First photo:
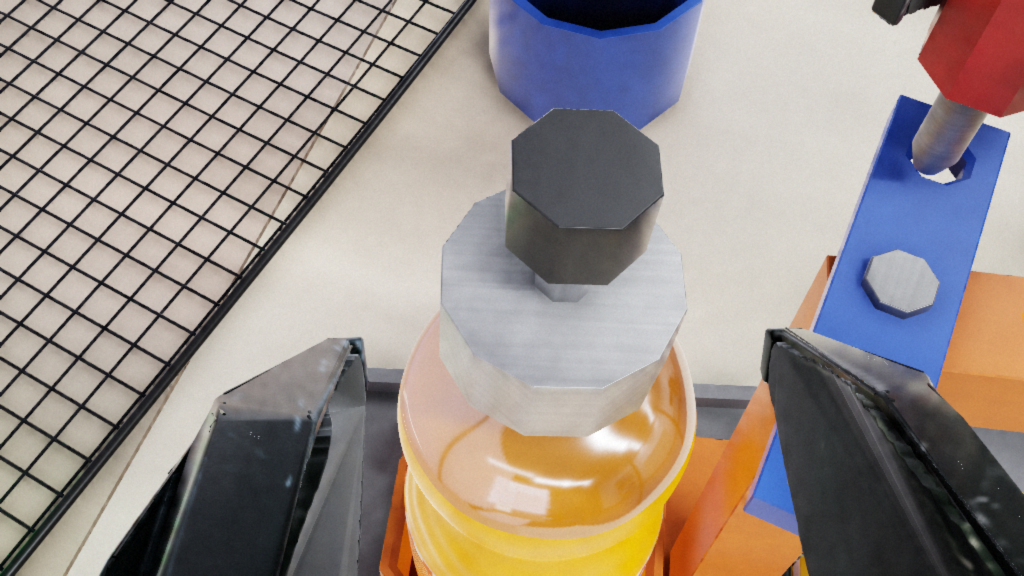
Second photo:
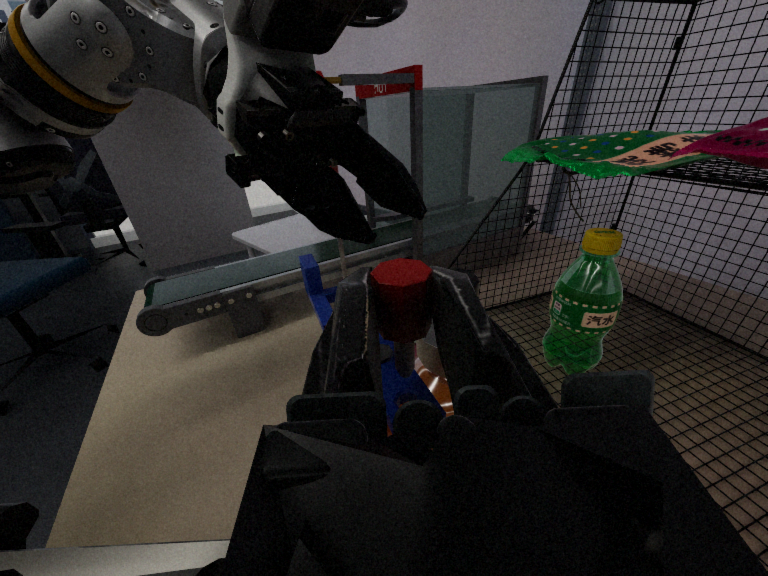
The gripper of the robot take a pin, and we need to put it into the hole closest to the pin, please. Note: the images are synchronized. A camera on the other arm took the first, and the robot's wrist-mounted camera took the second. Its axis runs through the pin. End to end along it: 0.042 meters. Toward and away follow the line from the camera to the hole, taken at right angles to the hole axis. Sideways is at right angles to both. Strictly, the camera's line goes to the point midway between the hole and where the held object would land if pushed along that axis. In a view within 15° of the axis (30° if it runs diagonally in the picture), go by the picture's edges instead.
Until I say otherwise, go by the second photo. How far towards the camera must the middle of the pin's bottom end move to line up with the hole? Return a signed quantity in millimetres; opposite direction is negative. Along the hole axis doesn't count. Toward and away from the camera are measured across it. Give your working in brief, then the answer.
The second photo: lower end at (405, 374), hole at (408, 400)
The first photo: lower end at (926, 165), hole at (940, 157)
Let g be the gap along the axis, d the offset away from the second photo's camera, and s the offset to the right in the second photo
s ≈ -0.9 mm
In the second photo it looks 9.1 mm out along the axis: 0.65 g + 0.76 d = 9.1
In the first photo it looks -2.0 mm out along the axis: 0.68 g - 0.7 d + 0.19 s = -2.0
Solving: g = 5.1 mm, d = 7.6 mm
Answer: 7.6
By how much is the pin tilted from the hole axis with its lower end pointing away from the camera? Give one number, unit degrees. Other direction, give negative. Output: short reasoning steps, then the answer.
If it were straight, the pin would be seen about 45° from end-on
It's seen about 44° from end-on
Its upper end leans 45 - 44 = 1° nearer to the camera, so its lower end points further from the camera
Answer: 1
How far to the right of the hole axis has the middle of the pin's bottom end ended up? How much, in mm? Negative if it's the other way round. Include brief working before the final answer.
Lower end at (405, 374), hole at (408, 400)
Gap along the axis ≈ 5.1 mm
Pushed straight in, it lands at (405, 384)
Its miss has a component of 2.4 px to the left
Scale that way ≈ 2.79 px/mm
Offset = 2.4 / 2.79 = 0.9 mm
Answer: -0.9
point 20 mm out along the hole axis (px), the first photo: (994, 69)
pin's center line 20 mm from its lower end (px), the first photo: (981, 73)
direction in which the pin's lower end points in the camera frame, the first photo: [-0.02, 0.51, 0.86]
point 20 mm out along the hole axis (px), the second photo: (407, 357)
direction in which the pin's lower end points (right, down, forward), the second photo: [0.06, 0.86, 0.50]
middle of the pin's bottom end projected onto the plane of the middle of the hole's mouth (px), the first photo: (914, 185)
